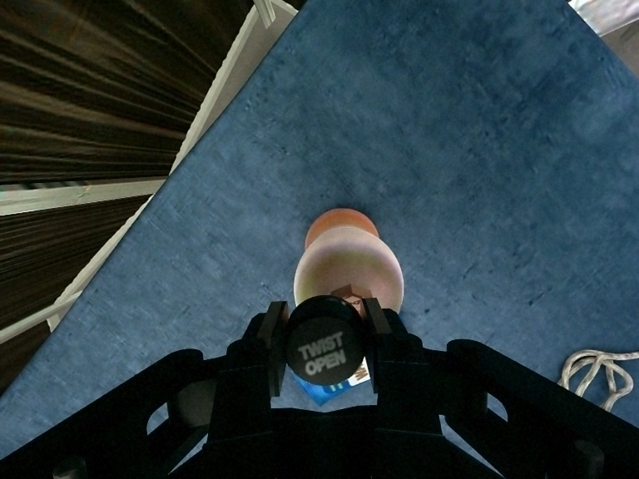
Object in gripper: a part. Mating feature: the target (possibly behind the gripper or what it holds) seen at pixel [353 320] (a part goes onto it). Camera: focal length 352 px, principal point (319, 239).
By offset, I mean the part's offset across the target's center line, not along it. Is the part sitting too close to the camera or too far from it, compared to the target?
Too close
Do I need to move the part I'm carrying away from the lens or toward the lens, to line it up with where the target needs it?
I need to move it away from the lens.
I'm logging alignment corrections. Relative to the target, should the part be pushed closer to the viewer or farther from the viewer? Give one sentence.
It should be pushed farther from the viewer.
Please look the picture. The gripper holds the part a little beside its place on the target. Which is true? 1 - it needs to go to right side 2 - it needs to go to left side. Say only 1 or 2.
1
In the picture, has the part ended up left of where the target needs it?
Yes
